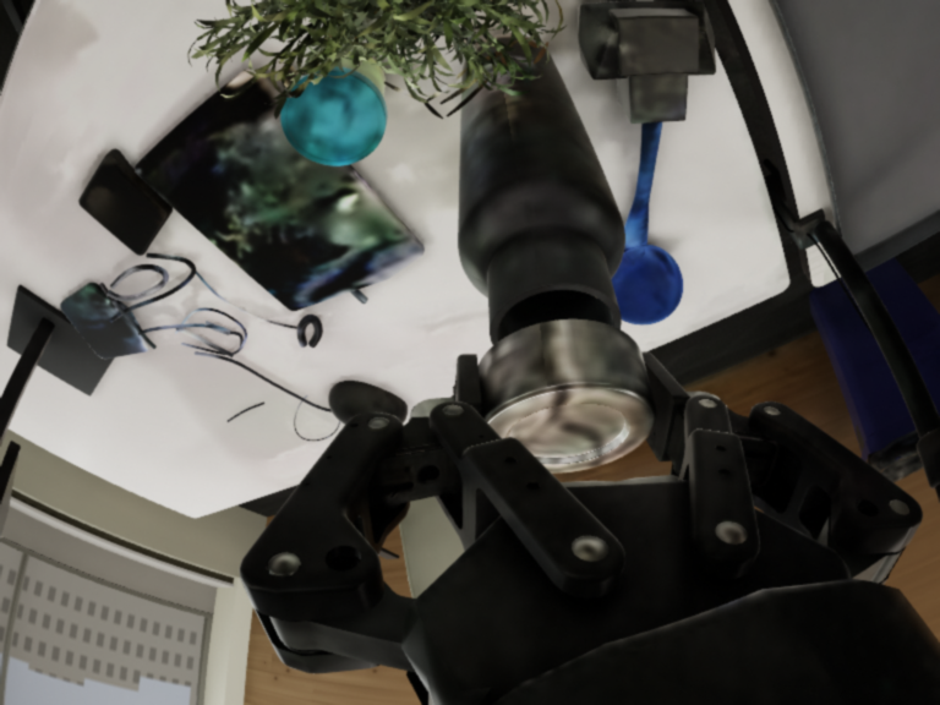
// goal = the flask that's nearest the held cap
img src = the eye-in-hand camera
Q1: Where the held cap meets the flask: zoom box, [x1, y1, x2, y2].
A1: [400, 210, 650, 460]
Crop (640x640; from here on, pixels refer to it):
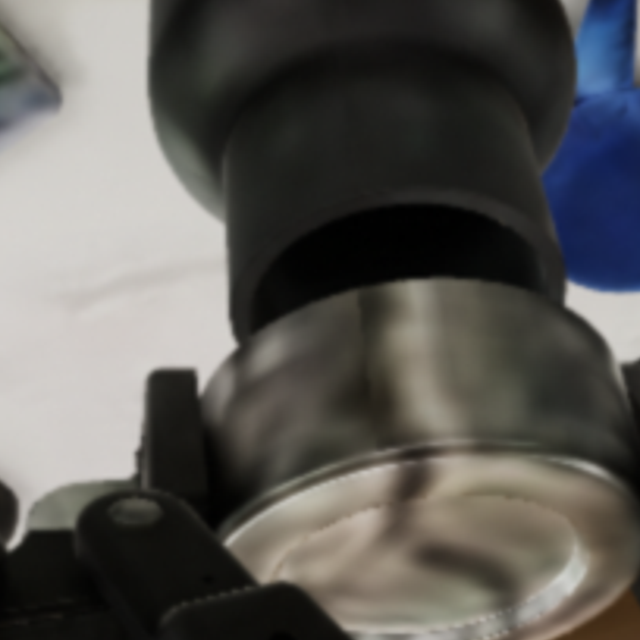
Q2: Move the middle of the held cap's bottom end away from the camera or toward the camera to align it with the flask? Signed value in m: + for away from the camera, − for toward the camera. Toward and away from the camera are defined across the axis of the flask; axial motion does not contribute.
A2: 0.0022
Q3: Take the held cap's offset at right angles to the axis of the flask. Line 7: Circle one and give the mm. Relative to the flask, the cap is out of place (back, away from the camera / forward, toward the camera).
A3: Forward, toward the camera, 2.2 mm
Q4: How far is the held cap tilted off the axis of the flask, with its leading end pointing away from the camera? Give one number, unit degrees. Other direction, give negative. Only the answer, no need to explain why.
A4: 1
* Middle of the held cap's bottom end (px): (409, 422)
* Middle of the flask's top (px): (400, 311)
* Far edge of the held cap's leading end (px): (424, 530)
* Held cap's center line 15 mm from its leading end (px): (423, 521)
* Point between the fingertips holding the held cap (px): (391, 419)
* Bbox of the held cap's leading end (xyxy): [191, 274, 620, 533]
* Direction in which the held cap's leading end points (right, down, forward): [-0.01, -0.78, 0.62]
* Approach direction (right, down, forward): [-0.01, -0.79, 0.61]
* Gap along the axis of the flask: 0.0203 m
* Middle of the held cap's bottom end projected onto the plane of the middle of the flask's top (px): (391, 302)
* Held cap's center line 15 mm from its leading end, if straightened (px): (422, 522)
